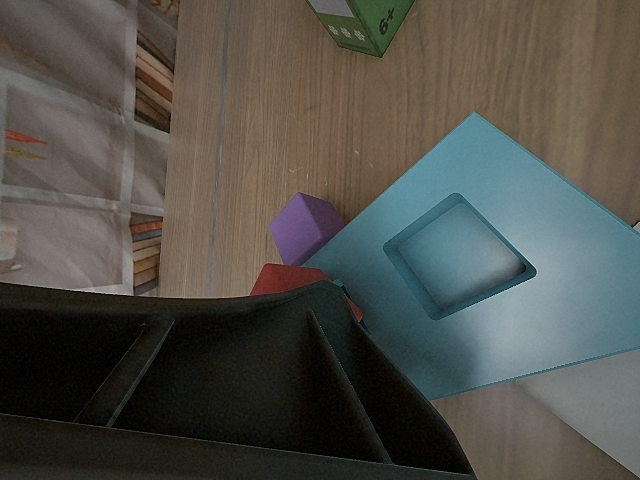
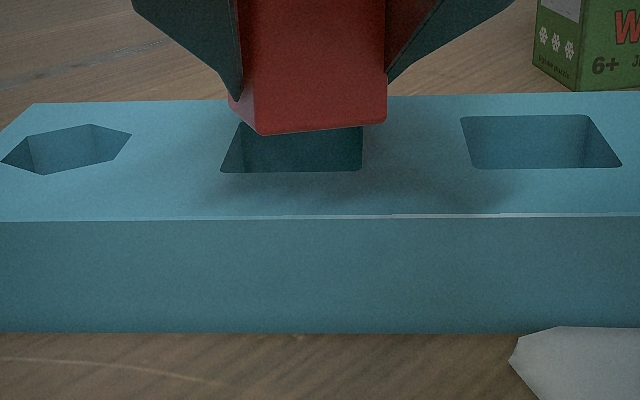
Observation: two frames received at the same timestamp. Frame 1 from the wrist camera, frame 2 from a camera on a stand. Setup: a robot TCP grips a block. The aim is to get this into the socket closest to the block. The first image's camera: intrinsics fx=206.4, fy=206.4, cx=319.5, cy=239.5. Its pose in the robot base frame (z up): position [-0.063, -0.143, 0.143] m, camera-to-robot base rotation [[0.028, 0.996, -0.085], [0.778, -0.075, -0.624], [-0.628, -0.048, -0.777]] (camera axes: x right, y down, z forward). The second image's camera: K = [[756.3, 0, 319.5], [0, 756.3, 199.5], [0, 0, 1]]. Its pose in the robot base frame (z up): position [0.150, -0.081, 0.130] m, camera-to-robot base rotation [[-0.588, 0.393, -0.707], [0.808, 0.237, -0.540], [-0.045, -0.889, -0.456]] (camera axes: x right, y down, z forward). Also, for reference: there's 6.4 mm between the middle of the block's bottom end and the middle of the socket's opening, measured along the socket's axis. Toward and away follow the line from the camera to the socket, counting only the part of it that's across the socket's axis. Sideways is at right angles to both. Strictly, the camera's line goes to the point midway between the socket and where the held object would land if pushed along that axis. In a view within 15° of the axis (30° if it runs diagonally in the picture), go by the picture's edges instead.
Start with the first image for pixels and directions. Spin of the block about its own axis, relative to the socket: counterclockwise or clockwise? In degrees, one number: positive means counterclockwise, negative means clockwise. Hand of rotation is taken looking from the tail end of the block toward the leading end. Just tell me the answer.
23
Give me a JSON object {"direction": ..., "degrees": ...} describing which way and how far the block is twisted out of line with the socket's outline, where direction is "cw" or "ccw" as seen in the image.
{"direction": "ccw", "degrees": 23}
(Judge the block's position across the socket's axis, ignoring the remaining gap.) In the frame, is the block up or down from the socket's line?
It's up from the line in the frame.
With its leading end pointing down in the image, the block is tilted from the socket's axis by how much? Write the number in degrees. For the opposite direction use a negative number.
8
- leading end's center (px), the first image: (323, 315)
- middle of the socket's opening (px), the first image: (332, 324)
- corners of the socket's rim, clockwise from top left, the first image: (298, 307), (339, 277), (377, 347), (325, 370)
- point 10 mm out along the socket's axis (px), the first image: (322, 329)
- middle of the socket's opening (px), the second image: (296, 143)
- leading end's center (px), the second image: (304, 117)
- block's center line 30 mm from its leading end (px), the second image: (301, 21)
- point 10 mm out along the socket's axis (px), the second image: (294, 114)
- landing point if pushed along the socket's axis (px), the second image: (305, 135)
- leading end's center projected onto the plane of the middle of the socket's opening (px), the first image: (330, 313)
